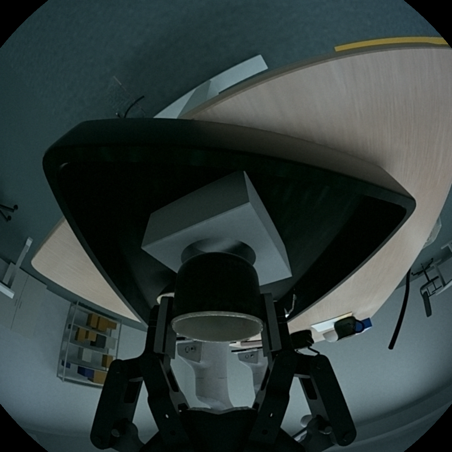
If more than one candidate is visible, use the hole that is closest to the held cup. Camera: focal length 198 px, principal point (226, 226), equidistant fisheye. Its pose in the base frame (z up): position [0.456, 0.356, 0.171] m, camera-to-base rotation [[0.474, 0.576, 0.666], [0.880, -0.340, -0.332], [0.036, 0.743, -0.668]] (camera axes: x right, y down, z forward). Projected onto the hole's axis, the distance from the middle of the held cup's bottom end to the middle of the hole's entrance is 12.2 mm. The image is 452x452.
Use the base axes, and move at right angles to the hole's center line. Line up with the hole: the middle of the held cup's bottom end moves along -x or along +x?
+x

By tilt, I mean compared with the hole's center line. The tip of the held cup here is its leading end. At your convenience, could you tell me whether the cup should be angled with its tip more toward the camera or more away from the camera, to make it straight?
Toward

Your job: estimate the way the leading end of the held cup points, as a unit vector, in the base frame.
[0.10, -0.03, -0.99]

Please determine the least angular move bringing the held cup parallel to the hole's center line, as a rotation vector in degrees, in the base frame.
[2, 6, 0]

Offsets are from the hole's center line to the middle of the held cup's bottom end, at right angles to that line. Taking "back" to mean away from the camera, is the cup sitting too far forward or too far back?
too far forward

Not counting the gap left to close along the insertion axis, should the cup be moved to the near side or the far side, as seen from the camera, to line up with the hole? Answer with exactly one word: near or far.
far
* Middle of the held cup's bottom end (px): (217, 273)
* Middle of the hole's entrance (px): (218, 261)
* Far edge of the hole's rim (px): (218, 278)
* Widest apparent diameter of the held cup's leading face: 71 px
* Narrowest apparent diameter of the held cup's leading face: 40 px
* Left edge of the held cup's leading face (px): (182, 272)
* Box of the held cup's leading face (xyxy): [182, 250, 252, 290]
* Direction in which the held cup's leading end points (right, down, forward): [-0.01, -0.67, 0.74]
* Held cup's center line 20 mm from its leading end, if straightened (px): (218, 298)
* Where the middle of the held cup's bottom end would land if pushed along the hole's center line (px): (217, 259)
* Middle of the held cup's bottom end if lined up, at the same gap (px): (218, 275)
